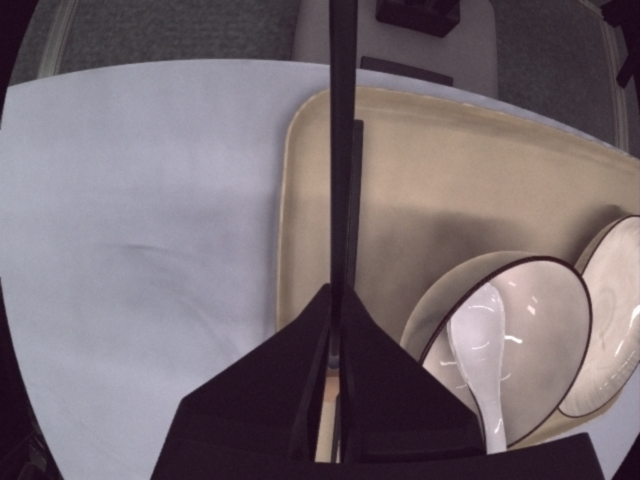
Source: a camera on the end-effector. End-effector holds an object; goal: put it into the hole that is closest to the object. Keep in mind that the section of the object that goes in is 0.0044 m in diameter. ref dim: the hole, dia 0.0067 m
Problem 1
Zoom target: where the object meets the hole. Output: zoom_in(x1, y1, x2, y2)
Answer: zoom_in(290, 310, 390, 410)
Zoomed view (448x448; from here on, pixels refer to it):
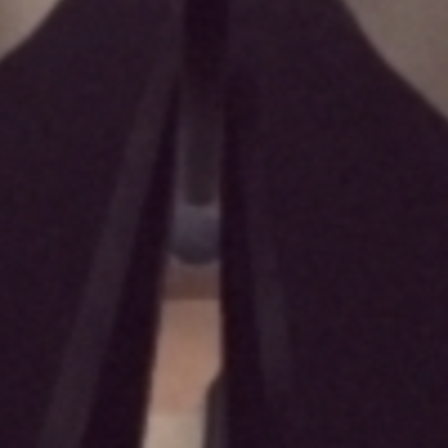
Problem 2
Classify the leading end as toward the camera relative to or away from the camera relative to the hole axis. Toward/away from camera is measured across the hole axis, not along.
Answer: toward
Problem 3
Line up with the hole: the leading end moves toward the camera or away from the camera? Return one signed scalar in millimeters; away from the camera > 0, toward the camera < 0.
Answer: 3
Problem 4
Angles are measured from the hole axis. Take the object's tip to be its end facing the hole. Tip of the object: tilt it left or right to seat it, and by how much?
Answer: Left by 7°
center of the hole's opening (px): [195, 237]
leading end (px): [200, 192]
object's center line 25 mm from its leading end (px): [206, 47]
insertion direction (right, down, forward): [-0.10, 0.74, 0.66]
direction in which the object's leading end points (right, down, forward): [0.02, 0.75, 0.66]
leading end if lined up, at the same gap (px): [218, 167]
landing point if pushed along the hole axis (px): [178, 261]
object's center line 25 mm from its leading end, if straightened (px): [243, 47]
